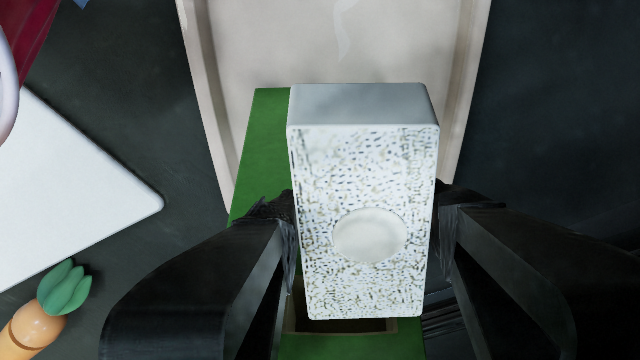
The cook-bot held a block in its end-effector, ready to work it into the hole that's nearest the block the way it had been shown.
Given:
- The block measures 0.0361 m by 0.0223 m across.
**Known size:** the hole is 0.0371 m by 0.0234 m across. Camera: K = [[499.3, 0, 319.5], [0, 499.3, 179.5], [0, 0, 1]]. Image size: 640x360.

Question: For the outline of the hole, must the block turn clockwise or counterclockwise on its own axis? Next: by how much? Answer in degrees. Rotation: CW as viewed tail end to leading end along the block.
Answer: Clockwise, 1 deg
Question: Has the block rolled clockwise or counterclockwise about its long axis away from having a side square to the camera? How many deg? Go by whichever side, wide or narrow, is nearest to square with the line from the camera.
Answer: Counterclockwise, 3 deg
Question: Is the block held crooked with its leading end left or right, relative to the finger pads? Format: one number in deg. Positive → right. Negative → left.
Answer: 1
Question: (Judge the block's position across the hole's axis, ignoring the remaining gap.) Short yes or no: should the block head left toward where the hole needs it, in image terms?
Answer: Yes
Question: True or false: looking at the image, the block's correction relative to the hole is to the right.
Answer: False
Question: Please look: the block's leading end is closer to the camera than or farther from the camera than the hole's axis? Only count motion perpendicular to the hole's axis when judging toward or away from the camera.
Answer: Closer
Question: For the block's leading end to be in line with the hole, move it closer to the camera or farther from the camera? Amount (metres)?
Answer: Farther, 0.0038 m
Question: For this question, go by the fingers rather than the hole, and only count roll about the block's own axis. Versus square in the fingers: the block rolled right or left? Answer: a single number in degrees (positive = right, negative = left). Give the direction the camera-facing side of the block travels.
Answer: -1
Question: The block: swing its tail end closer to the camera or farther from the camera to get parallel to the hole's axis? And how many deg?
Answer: Closer, 6 deg
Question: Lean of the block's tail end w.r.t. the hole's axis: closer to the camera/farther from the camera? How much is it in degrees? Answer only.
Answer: Farther, 6 deg
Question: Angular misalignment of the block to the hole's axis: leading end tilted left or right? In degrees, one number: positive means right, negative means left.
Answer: 1
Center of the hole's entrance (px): (339, 303)
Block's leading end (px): (362, 291)
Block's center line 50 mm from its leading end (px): (360, 173)
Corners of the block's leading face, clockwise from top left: (310, 269), (412, 265), (421, 316), (308, 320)
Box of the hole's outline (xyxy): [285, 276, 393, 333]
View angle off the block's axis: 39 deg
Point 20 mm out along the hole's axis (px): (337, 270)
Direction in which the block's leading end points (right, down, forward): [0.06, 0.79, 0.62]
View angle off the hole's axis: 32 deg
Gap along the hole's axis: 0.0132 m
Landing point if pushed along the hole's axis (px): (362, 313)
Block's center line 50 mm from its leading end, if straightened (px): (364, 185)
